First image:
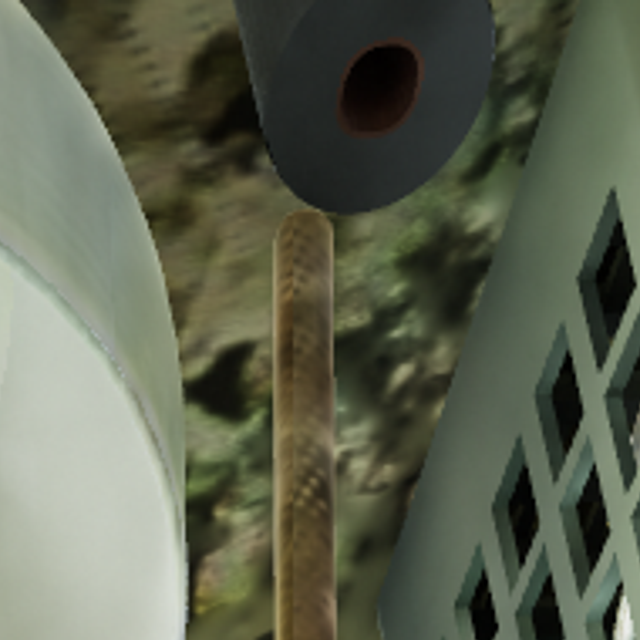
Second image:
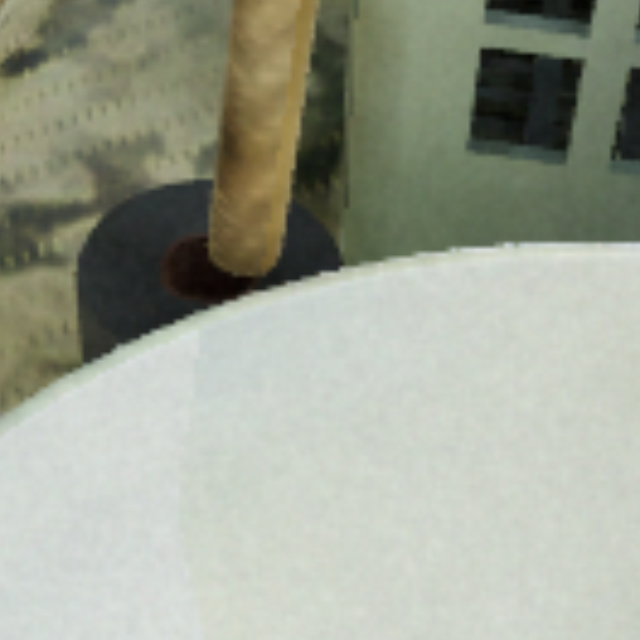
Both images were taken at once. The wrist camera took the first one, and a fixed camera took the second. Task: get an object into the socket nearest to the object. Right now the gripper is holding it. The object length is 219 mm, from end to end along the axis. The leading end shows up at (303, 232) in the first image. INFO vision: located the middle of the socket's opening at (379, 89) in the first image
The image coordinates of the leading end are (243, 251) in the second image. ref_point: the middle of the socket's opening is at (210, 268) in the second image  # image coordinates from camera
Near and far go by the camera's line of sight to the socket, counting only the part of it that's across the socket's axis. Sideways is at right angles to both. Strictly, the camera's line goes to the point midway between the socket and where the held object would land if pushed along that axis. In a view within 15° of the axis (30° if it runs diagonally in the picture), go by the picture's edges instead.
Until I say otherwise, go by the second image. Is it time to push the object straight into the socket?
No. Swing the object's rear end 4° left and 11° farther from the camera, pivoting on its leading end. Shift the object 2.5 mm left and 8.7 mm farther from the camera. Then guide it straight in.
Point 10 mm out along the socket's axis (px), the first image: (401, 183)
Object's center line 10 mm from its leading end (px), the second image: (254, 161)
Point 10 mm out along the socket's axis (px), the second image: (210, 168)
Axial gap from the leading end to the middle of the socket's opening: 10.0 mm
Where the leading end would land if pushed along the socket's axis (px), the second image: (242, 349)
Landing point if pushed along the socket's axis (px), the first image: (282, 140)
